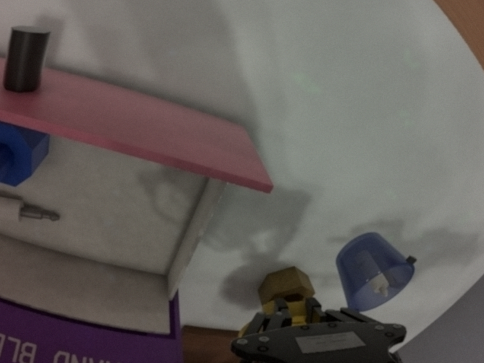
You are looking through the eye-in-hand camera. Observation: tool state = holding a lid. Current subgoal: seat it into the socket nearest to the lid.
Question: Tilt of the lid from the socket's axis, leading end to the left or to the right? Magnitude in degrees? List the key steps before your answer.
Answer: Leading end at (275, 307)
10 mm back along its center line: (277, 317)
If it were straight, that would be at (278, 317)
The difference has a component of 0.7 px to the left
At about 1.19 px/mm, that's 0.7 / 1.19 = 0.6 mm
Its tail end leans asin(0.6 / 10) = 3° that way, so its leading end points to the right
So: Right, 3°
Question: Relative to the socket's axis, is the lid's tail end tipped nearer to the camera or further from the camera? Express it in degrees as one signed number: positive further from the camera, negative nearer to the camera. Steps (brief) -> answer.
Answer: If it were straight, the lid would be seen about 62° from end-on
It's seen about 59° from end-on
Its tail end leans 62 - 59 = 3° nearer to the camera, so its leading end points further from the camera
So: -3
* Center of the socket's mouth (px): (289, 301)
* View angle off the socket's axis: 61°
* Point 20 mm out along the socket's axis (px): (296, 320)
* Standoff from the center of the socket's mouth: 2.9 mm
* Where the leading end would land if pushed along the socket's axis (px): (274, 304)
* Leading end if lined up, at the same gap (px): (290, 304)
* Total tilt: 5°
